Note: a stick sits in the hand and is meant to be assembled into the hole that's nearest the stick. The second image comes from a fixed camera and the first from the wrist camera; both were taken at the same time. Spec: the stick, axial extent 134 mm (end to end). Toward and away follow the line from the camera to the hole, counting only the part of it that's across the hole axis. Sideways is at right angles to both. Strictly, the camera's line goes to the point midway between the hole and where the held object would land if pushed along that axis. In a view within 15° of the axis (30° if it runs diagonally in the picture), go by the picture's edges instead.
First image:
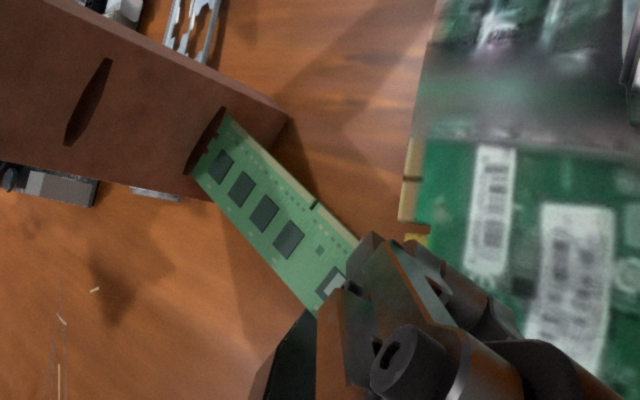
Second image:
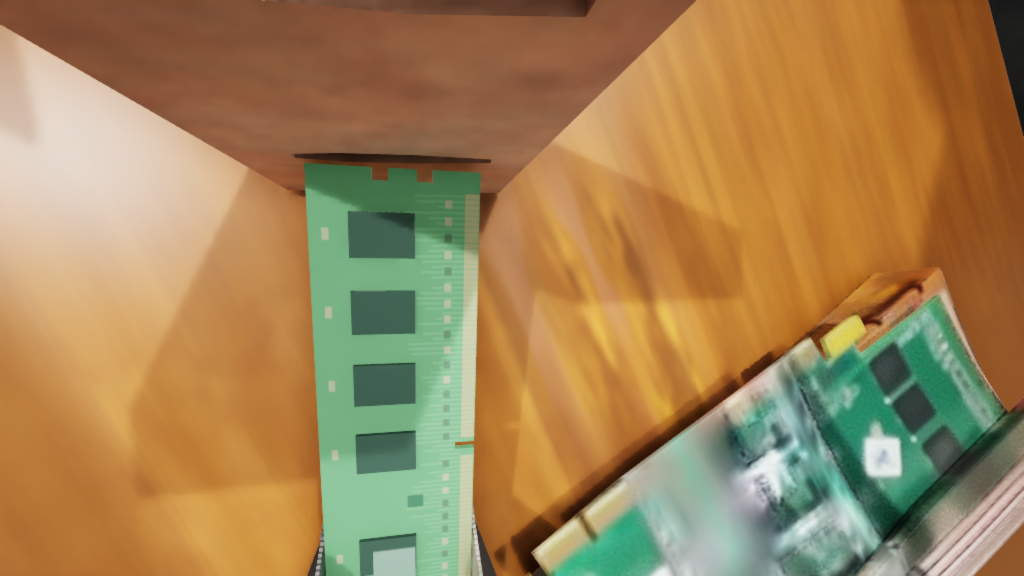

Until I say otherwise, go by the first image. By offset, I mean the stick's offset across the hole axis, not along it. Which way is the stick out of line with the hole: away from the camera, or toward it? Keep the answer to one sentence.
It is out of line away from the camera.
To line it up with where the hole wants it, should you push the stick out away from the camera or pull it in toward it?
Pull in
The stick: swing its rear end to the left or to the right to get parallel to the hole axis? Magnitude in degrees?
Left, 1.5°
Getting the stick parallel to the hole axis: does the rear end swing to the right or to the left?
Left
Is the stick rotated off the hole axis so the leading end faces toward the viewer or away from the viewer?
Toward
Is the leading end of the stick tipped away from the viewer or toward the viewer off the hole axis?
Toward
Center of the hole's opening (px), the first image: (204, 141)
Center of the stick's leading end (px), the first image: (209, 144)
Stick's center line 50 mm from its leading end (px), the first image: (283, 226)
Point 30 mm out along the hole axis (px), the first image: (240, 183)
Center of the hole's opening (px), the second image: (396, 159)
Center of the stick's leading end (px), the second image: (396, 167)
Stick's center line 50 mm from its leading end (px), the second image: (396, 426)
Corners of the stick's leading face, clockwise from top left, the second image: (303, 160), (480, 172), (479, 173), (305, 161)
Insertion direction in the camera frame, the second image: [-0.02, -1.00, -0.05]
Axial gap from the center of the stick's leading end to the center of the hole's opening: 1.0 mm
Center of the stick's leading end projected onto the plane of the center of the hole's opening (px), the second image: (396, 161)
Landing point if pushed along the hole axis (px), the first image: (208, 143)
